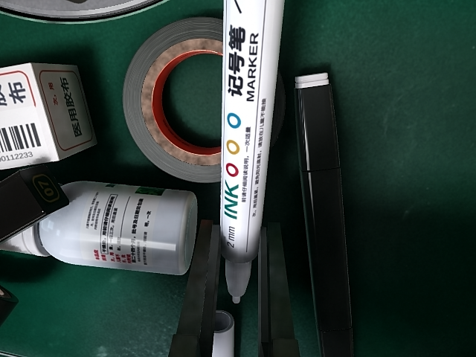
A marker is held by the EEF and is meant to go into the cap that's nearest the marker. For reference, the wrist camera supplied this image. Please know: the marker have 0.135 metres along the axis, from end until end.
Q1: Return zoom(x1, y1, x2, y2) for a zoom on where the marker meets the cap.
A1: zoom(150, 177, 330, 357)
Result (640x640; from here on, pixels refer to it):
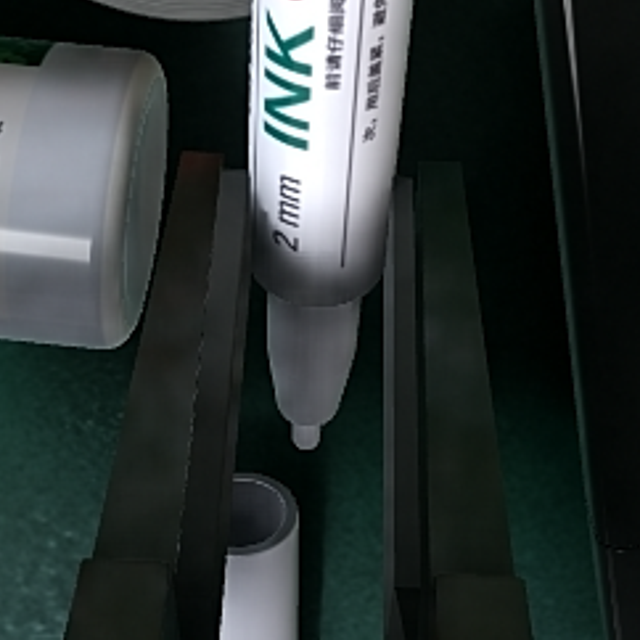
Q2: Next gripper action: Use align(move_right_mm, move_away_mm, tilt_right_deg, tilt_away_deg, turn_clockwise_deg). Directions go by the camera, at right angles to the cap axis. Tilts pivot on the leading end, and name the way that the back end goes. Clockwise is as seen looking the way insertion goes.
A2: align(-8.2, 5.9, -2, 12, 0)
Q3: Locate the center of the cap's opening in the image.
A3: (241, 512)
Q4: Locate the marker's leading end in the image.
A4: (305, 444)
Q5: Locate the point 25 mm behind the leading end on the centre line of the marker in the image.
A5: (313, 303)
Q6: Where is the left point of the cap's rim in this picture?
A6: (197, 513)
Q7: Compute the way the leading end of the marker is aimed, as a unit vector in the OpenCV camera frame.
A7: [-0.04, 0.81, 0.59]
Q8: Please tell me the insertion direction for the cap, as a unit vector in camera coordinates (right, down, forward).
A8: [0.00, 0.91, 0.41]
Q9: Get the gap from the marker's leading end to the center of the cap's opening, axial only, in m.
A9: 0.016
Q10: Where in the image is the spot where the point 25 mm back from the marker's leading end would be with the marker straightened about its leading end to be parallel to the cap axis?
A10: (304, 271)
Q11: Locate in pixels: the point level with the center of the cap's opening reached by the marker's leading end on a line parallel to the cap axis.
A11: (306, 545)
